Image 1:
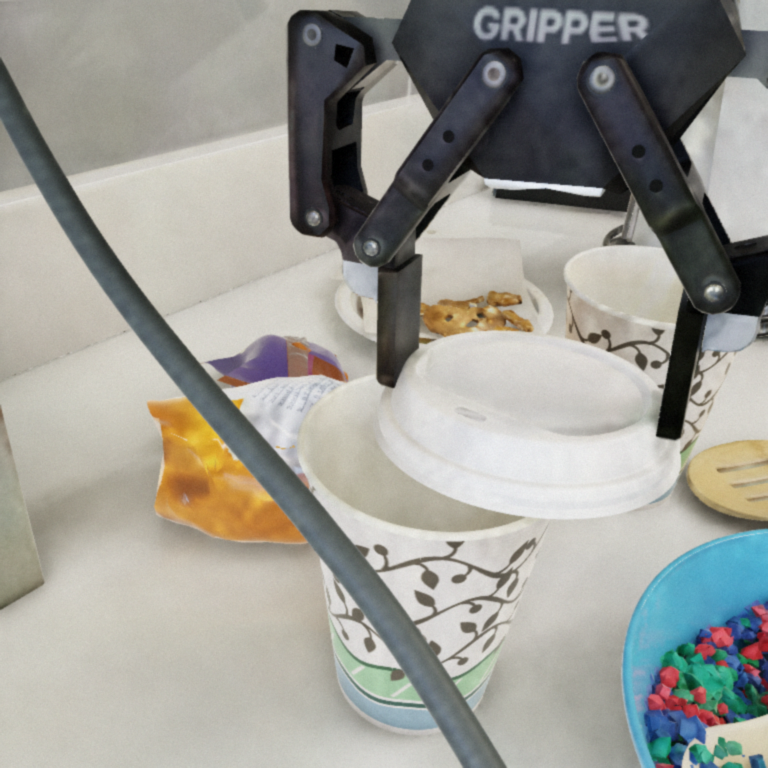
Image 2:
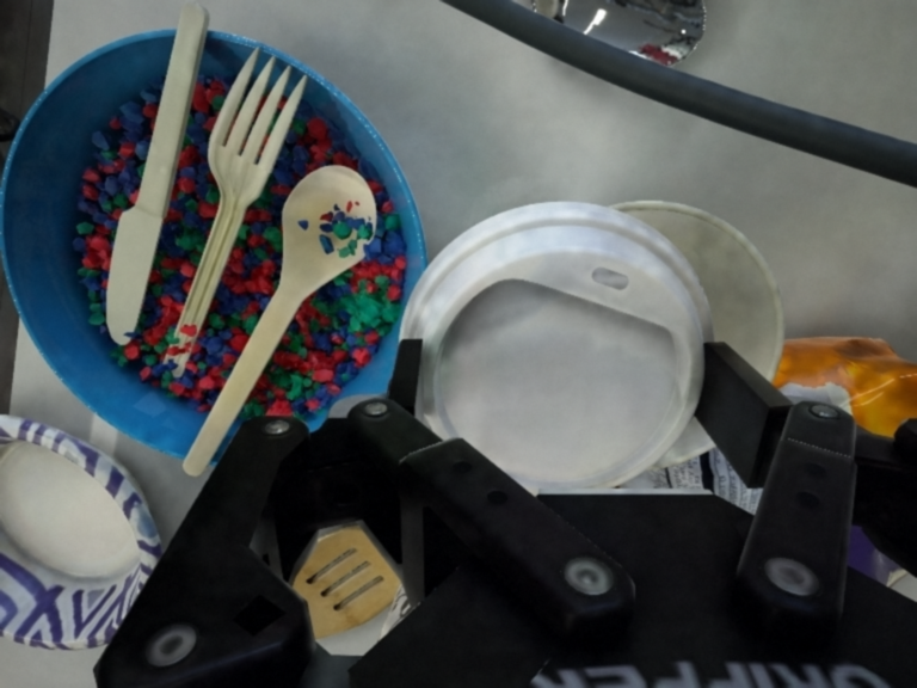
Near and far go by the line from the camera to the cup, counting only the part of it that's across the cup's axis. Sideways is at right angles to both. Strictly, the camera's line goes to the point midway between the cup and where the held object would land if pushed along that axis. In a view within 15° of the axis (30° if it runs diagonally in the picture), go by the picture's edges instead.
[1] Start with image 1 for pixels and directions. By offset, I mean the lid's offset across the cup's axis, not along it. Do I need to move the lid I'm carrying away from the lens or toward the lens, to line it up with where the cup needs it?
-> I need to move it away from the lens.
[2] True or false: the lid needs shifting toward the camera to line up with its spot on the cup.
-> False
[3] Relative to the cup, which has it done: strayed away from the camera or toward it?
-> toward
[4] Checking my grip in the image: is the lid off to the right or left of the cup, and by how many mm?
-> Right, 26.5 mm
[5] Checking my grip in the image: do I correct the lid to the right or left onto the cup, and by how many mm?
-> Left, 26.5 mm
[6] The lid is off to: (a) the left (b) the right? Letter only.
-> b
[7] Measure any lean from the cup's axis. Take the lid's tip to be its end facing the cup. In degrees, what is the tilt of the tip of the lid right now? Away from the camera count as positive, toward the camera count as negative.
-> -6°
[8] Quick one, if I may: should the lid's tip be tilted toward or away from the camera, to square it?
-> Away
